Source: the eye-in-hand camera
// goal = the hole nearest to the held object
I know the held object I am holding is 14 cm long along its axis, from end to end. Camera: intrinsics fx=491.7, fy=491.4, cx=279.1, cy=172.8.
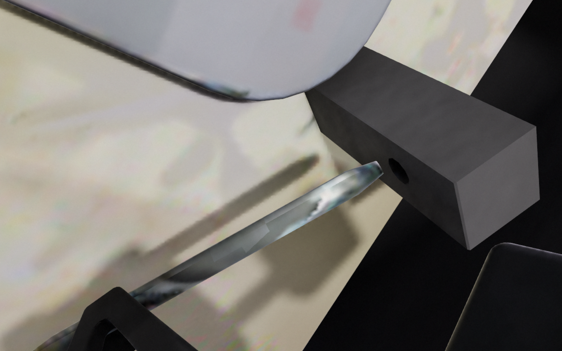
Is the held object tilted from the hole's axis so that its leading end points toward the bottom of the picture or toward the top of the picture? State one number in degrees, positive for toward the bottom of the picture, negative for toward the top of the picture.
5

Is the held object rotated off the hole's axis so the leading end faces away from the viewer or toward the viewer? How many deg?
10° toward

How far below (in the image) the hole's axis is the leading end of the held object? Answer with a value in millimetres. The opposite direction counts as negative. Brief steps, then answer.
Leading end at (379, 167), hole at (398, 171)
Gap along the axis ≈ 4.9 mm
Pushed straight in, it lands at (391, 159)
Its miss has a component of 14.0 px toward the top of the picture
Scale that way ≈ 2.94 px/mm
Offset = 14.0 / 2.94 = 4.8 mm
So: -4.8

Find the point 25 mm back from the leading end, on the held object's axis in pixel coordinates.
(315, 202)

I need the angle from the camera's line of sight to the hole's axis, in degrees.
71

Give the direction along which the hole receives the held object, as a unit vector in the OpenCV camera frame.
[0.83, -0.55, 0.13]

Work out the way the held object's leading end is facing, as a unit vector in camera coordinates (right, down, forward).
[0.87, -0.49, -0.05]

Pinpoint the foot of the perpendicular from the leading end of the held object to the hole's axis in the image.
(387, 179)

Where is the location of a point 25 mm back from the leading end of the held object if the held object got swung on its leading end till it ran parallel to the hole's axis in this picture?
(319, 207)
